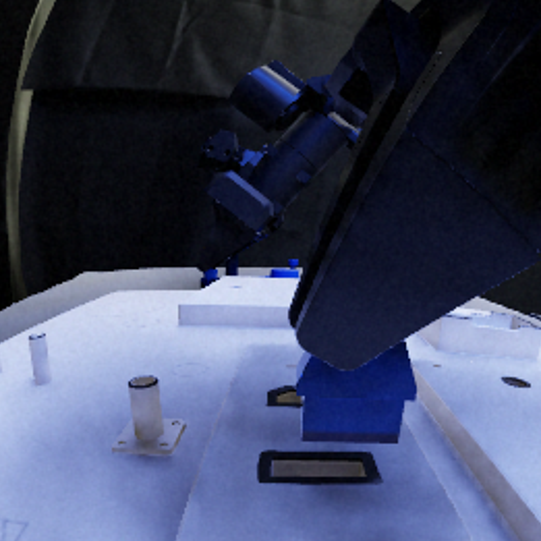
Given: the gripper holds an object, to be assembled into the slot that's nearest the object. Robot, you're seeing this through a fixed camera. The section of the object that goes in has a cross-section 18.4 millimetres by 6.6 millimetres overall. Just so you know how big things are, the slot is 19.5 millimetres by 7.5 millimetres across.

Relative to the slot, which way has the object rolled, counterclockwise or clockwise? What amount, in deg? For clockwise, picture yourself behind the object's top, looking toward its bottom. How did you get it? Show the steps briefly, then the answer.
Across its bottom, its midline runs from [300, 433] to [394, 435]
Matched to the slot, that would run from [300, 432] to [394, 435]
So it's rolled about 0°
So: 0°
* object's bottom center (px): [348, 434]
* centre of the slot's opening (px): [318, 466]
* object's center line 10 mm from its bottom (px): [354, 386]
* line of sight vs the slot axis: 58°
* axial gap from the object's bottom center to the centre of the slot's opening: 8.3 mm
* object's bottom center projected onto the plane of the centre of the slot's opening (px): [345, 470]
